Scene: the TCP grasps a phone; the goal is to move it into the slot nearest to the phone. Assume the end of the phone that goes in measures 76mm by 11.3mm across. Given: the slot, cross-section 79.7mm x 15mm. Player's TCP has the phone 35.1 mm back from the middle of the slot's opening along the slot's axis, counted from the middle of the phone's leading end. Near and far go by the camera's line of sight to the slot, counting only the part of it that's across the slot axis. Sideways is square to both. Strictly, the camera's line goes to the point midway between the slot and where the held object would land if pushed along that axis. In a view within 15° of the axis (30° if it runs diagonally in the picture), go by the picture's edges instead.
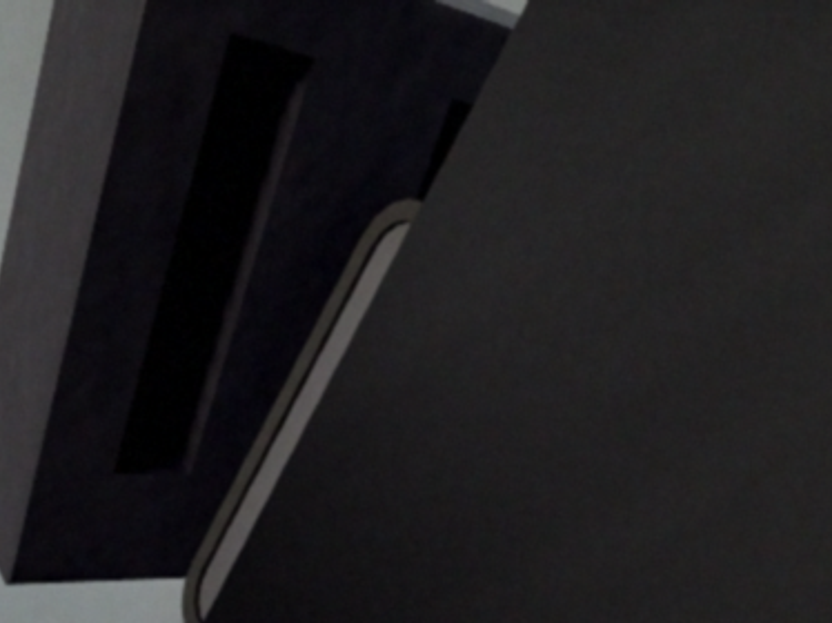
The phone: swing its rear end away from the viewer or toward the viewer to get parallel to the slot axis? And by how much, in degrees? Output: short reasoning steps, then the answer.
Leading end at (301, 414)
10 mm back along its center line: (333, 443)
If it were straight, that would be at (331, 447)
The difference has a component of 0.7 px toward the viewer
At about 4.84 px/mm, that's 0.7 / 4.84 = 0.1 mm
Its rear end leans asin(0.1 / 10) = 1° that way, so its leading end points away from the viewer
So: 1 degree away

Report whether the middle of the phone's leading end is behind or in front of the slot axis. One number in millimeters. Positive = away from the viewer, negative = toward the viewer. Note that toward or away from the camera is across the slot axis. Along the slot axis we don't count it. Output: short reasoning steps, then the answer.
Leading end at (301, 414), slot at (208, 278)
Gap along the axis ≈ 35.1 mm
Pushed straight in, it lands at (212, 314)
Its miss has a component of 29.9 px away from the viewer
Scale that way ≈ 4.97 px/mm
Offset = 29.9 / 4.97 = 6.0 mm
So: +6.0

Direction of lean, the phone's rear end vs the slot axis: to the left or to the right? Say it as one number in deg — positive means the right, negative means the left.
+4

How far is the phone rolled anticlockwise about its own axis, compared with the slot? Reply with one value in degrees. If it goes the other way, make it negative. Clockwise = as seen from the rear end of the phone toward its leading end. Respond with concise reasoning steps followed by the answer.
Across its leading end, its midline runs from (208, 592) to (403, 222)
Matched to the slot, that would run from (249, 594) to (362, 208)
So it's rolled about 14° clockwise
So: -14

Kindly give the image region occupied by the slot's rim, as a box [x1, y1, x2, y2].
[113, 33, 315, 475]

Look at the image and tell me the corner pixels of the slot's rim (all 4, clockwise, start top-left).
(231, 33), (315, 58), (189, 475), (113, 473)

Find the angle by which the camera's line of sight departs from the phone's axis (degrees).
41
